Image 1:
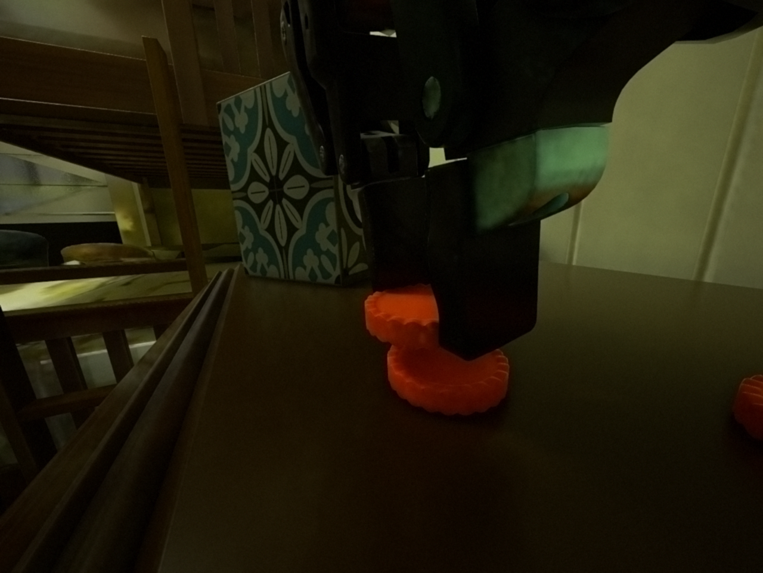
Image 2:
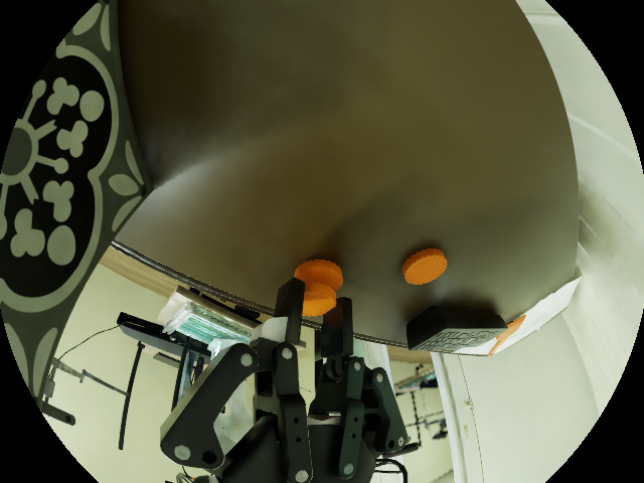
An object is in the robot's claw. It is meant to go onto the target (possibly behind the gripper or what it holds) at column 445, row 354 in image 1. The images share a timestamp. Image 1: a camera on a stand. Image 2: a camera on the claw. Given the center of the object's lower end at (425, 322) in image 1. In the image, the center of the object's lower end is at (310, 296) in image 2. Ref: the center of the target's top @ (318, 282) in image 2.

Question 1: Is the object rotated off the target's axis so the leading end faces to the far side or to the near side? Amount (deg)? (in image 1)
Far side, 1°
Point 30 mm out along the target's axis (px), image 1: (448, 244)
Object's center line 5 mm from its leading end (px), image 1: (424, 304)
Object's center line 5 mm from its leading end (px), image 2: (310, 303)
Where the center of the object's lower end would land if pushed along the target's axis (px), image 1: (424, 353)
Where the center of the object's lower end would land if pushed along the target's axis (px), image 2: (310, 284)

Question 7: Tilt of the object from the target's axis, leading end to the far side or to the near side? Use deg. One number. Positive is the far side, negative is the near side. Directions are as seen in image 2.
-1

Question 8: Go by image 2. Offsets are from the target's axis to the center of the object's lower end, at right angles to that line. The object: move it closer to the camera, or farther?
Closer
